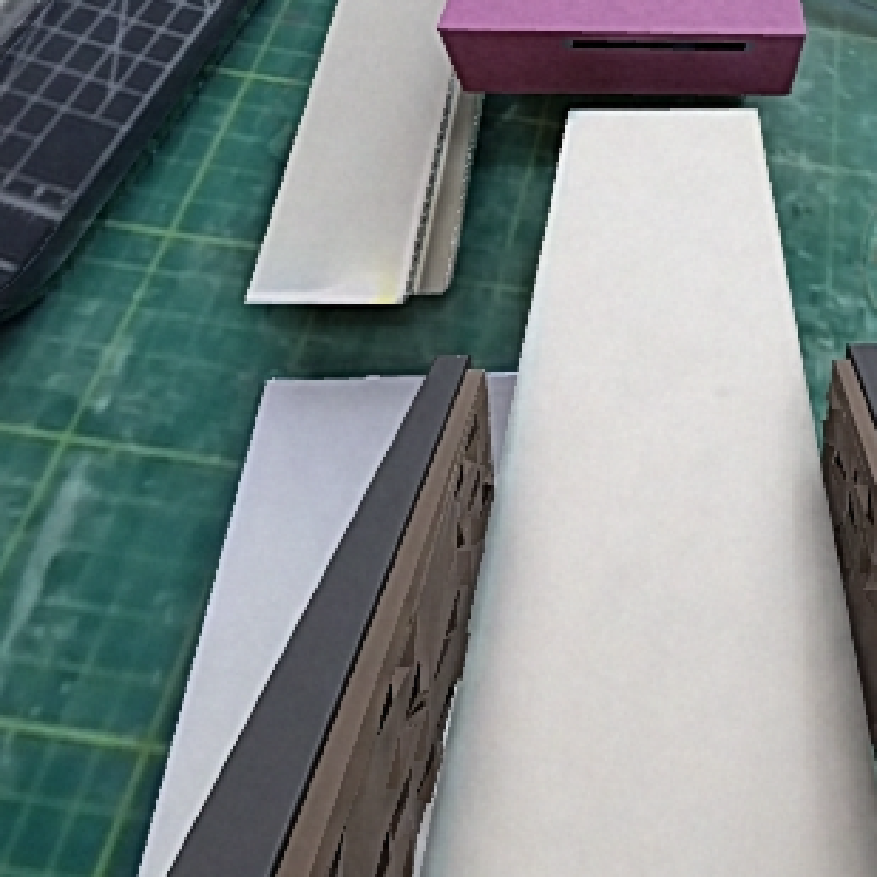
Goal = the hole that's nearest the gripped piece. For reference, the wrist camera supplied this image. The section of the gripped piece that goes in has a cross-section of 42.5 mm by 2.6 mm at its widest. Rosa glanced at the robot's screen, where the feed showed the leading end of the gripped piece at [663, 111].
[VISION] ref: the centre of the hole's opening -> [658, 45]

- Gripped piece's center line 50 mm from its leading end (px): [662, 335]
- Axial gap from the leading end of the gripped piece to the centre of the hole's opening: 17.9 mm
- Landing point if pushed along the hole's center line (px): [664, 49]
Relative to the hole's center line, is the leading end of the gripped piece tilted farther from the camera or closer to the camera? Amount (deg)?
Farther, 14°
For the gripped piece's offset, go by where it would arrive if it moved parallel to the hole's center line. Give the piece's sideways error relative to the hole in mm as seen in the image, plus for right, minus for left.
+1.6 mm
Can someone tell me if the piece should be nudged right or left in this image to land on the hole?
It should be nudged left.
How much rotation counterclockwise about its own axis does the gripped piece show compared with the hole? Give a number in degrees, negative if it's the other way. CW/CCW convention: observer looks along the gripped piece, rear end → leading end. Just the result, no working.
1
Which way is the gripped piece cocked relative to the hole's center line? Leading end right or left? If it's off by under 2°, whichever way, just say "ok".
ok
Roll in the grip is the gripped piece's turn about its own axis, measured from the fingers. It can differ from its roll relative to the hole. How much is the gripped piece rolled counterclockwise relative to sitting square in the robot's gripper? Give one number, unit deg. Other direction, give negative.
1
